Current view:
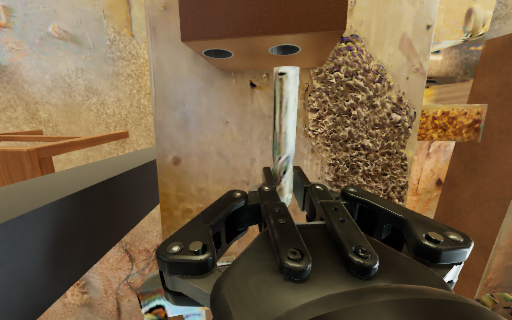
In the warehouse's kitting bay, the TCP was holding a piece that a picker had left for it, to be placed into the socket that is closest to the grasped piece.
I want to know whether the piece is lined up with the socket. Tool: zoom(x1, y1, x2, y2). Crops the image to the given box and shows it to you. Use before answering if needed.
zoom(200, 30, 340, 170)
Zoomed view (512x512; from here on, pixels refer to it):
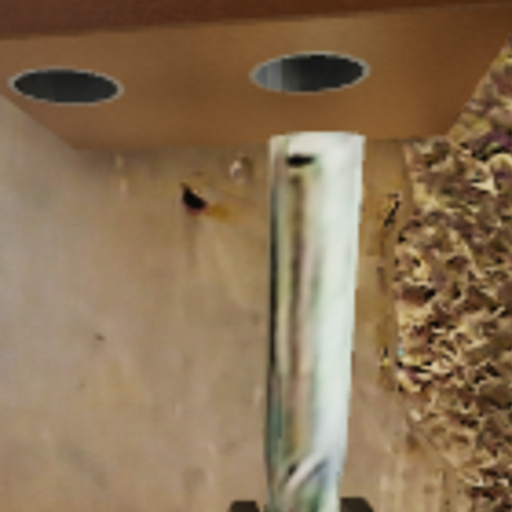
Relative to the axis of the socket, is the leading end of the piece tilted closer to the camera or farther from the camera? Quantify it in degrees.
Closer, 6 degrees
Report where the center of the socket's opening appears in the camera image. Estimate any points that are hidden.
(309, 74)
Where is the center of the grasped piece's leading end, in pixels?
(316, 139)
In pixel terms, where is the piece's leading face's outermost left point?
(269, 139)
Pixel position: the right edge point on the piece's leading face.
(364, 138)
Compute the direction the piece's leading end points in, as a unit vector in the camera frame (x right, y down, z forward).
[0.00, -0.96, -0.30]
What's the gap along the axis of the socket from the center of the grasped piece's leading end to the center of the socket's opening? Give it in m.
0.0113 m
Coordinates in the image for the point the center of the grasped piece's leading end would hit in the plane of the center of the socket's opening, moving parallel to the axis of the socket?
(318, 75)
